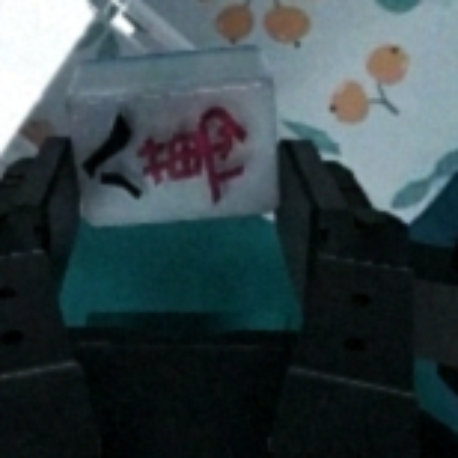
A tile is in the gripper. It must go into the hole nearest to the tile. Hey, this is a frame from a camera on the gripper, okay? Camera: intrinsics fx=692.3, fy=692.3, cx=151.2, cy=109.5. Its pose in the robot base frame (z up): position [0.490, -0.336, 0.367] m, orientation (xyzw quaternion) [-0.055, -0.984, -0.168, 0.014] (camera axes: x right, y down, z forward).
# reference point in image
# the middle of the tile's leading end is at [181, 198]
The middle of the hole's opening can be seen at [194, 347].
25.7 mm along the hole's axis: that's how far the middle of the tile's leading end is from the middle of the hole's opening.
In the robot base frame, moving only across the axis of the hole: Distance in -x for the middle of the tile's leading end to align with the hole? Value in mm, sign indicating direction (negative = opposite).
2.0
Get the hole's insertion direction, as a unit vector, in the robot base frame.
[0.13, 0.99, 0.00]
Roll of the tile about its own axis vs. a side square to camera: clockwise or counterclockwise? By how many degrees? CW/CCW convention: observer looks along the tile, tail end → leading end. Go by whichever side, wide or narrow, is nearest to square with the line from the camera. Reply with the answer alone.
2.7° clockwise
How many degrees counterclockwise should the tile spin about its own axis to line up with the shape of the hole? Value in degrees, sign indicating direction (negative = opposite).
4.1
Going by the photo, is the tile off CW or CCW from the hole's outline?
It's off 4.1° CW.
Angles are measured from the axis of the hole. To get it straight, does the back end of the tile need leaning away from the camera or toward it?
Away from the camera
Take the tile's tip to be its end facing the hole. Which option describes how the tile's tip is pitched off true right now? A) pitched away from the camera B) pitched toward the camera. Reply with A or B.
A
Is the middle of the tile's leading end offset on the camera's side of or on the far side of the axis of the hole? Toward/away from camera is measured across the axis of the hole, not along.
Far side
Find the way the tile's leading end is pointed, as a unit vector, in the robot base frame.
[-0.01, 1.00, -0.07]
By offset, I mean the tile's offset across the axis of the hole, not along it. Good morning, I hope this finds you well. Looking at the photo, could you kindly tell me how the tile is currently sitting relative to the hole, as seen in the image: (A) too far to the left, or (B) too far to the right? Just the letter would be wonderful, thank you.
A
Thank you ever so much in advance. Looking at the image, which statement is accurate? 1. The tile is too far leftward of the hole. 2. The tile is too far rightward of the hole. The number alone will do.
1
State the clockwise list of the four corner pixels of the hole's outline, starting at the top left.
[87, 311], [290, 311], [319, 389], [80, 391]
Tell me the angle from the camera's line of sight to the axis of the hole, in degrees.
52.0
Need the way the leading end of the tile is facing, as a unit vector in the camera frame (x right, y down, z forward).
[0.11, 0.91, 0.40]
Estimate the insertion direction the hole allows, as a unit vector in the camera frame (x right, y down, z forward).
[-0.03, 0.94, 0.33]
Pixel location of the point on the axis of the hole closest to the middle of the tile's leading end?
[200, 244]
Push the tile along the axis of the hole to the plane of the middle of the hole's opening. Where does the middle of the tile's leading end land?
[177, 291]
